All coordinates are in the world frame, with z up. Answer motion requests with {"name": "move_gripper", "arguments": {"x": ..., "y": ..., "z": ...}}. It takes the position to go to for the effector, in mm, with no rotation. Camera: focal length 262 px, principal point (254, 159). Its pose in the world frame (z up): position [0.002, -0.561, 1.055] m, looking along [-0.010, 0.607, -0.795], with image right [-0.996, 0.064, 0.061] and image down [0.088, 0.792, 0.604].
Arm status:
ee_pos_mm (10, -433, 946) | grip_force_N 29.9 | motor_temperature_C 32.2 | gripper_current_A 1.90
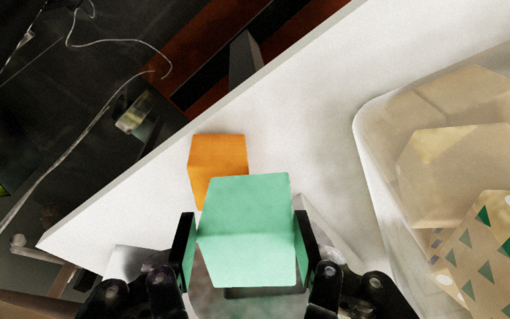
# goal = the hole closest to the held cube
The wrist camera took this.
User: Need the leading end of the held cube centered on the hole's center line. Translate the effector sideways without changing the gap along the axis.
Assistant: {"name": "move_gripper", "arguments": {"x": 5, "y": -433, "z": 941}}
